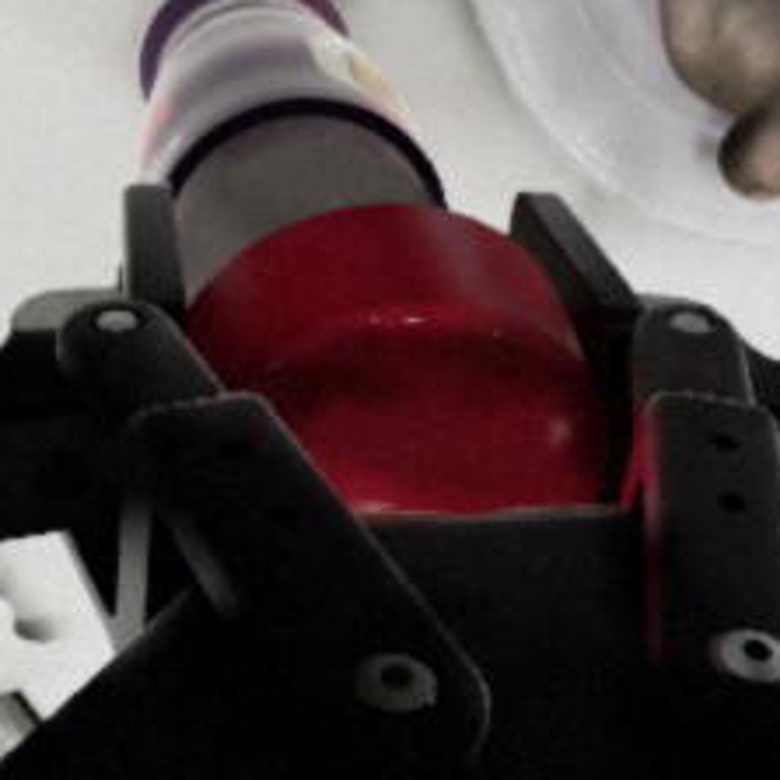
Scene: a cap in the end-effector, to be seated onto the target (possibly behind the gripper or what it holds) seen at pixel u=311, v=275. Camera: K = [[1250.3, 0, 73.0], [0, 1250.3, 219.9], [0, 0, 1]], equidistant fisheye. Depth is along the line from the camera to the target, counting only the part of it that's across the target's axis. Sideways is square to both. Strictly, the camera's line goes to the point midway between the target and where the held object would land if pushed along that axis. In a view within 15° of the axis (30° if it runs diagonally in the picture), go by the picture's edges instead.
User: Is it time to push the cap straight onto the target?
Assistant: No. Swing the cap's back end 3° right and 7° to the near side, pivoting on its leading end. Shift the cap 3.3 mm left and 1.7 mm to the far side. Then push it straight on.
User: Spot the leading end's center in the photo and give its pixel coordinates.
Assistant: [368, 379]
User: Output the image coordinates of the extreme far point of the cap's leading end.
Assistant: [409, 516]
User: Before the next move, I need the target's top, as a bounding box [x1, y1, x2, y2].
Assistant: [170, 142, 446, 395]
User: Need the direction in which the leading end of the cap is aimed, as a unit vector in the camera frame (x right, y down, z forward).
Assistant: [0.04, -0.52, 0.86]
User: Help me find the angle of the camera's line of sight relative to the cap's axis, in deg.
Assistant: 40°
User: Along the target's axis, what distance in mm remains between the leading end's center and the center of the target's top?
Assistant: 34.6 mm
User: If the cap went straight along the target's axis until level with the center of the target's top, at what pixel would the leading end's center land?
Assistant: [328, 258]
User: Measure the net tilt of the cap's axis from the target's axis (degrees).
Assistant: 7°
